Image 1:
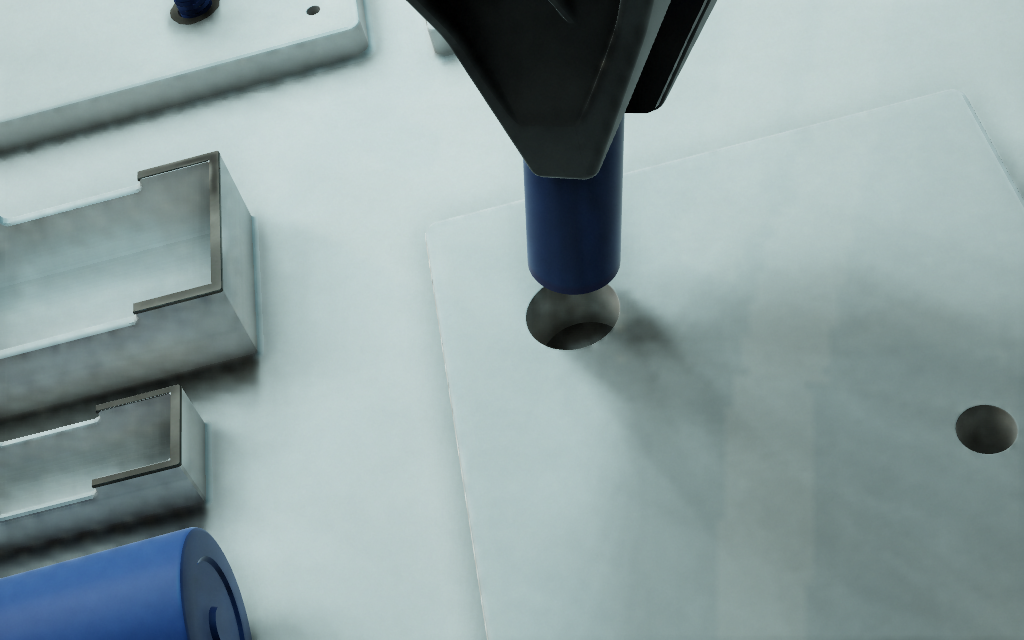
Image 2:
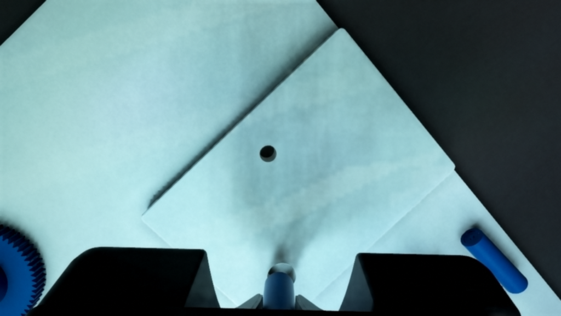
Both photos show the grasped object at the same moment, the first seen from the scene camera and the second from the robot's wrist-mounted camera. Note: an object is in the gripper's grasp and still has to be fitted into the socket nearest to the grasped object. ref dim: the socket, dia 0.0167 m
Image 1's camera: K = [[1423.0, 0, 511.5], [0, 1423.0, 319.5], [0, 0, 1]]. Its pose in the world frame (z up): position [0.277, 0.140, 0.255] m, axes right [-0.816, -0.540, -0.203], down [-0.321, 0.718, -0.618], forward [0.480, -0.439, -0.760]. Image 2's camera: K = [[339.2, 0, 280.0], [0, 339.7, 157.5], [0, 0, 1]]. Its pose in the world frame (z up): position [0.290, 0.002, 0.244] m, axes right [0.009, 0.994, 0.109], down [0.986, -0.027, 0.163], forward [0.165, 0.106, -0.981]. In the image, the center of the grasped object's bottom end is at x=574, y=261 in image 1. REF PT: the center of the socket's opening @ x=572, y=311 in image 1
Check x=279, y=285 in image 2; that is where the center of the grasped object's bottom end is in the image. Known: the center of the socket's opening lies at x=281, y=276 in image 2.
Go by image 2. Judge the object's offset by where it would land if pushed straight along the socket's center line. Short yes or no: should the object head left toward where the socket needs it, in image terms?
No
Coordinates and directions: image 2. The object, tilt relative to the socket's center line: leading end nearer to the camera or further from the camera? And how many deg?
8 deg further
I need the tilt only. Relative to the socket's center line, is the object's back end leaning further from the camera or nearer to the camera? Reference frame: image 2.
Nearer
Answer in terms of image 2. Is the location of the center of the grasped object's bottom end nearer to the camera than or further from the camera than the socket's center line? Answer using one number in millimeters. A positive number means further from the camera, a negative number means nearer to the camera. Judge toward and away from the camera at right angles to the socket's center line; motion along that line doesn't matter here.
-1.3
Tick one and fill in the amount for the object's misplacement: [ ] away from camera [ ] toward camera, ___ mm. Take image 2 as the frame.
Toward camera, 1.3 mm
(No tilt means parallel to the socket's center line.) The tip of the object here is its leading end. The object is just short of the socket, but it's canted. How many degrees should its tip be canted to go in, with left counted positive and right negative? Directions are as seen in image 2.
+5°
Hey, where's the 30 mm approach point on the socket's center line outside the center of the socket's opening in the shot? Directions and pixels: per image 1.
x=541, y=196
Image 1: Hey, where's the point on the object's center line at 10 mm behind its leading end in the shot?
x=573, y=221
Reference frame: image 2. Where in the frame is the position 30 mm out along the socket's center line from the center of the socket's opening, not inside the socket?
x=288, y=307
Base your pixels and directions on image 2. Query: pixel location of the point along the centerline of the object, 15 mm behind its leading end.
x=278, y=298
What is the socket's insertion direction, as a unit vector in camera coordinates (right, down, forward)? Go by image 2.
[-0.11, -0.16, 0.98]
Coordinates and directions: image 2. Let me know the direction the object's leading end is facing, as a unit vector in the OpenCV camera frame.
[0.00, -0.04, 1.00]
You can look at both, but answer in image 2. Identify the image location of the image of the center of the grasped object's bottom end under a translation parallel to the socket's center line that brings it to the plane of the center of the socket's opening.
x=277, y=275
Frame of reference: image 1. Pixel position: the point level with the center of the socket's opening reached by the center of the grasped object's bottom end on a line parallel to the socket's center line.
x=584, y=302
